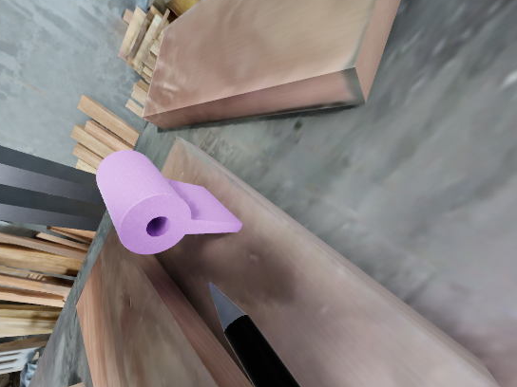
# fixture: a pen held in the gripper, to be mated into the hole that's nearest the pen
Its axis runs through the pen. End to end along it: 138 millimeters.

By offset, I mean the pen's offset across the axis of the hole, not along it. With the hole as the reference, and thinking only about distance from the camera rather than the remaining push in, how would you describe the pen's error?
Further from the camera than the target
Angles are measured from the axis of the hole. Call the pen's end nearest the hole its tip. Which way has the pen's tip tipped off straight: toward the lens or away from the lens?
Away from the lens, by 4°.
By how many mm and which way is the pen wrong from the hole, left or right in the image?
3.5 mm right
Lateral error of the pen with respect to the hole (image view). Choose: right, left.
Right
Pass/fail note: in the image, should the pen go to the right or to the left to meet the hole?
To the left
